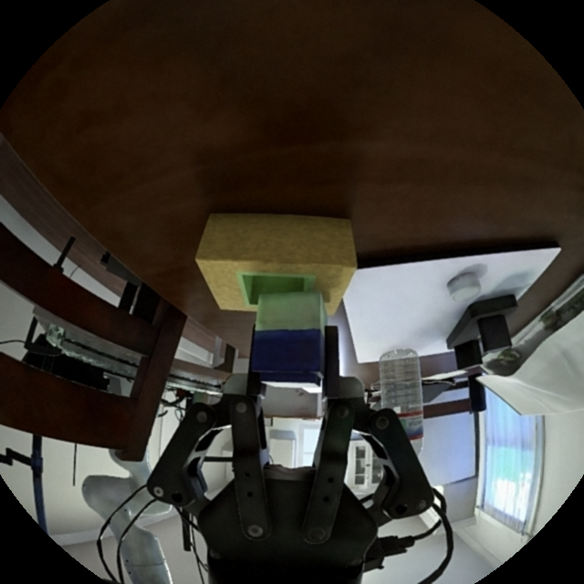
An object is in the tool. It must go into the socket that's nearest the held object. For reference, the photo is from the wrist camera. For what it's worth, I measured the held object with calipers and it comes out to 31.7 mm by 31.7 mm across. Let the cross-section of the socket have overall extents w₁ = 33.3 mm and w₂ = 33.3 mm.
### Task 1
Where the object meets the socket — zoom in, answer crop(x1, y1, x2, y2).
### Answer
crop(180, 250, 360, 430)
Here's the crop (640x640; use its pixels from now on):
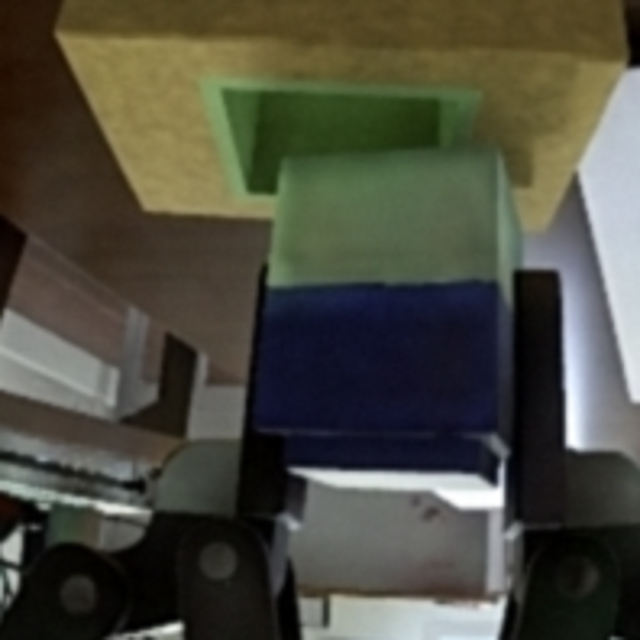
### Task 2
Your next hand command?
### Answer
Turn the object 16° clockwise, as seen from its rear end. Shift the object 11 mm left and 4 mm toward the camera. Then push it straight in.
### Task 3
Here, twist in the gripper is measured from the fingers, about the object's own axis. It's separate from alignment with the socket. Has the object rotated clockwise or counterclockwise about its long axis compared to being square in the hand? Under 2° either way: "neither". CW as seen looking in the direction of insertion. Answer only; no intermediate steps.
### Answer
counterclockwise
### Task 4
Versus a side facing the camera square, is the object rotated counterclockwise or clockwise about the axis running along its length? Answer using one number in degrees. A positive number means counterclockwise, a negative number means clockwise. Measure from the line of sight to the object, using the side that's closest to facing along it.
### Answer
+14
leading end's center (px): (411, 196)
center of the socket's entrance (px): (340, 152)
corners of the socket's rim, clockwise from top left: (219, 88), (459, 100), (439, 203), (247, 193)
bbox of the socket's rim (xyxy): [219, 88, 459, 203]
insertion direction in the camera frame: [0.03, -0.88, 0.48]
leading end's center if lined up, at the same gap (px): (338, 181)
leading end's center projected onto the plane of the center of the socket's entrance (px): (411, 168)
